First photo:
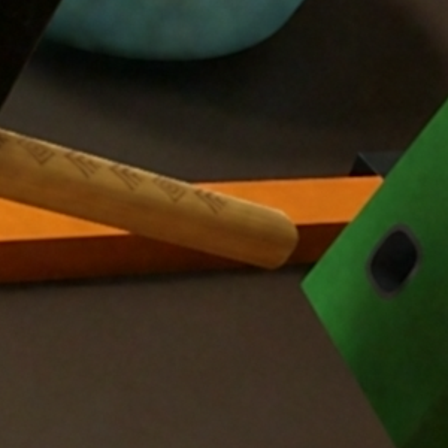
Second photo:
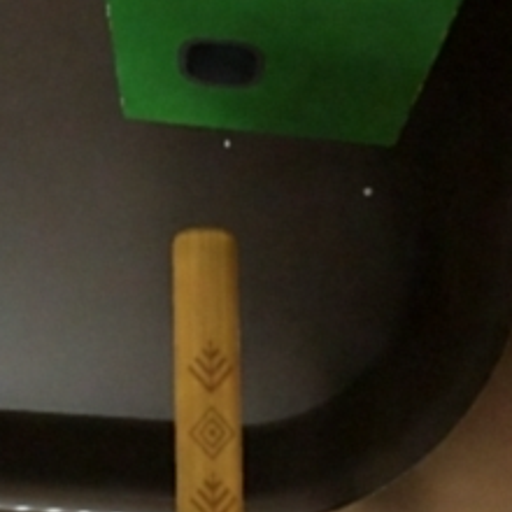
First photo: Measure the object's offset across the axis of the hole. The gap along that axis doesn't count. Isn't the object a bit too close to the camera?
No
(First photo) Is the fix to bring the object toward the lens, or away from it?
Toward the lens, 1.2 mm.
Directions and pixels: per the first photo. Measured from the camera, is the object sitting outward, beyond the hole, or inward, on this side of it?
Outward
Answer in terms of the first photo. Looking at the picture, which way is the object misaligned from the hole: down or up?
Down
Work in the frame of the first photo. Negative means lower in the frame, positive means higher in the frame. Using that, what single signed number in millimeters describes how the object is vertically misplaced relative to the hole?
-2.6 mm
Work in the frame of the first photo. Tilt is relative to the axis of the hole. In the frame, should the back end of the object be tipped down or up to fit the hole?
up
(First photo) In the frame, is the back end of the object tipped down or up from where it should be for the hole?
down
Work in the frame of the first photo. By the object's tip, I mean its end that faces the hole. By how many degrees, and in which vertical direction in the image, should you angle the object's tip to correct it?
3° down
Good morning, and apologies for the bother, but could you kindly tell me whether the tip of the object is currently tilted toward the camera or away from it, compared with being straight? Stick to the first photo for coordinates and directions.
Away
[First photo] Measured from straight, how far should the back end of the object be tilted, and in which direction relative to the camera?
6°, away from the camera
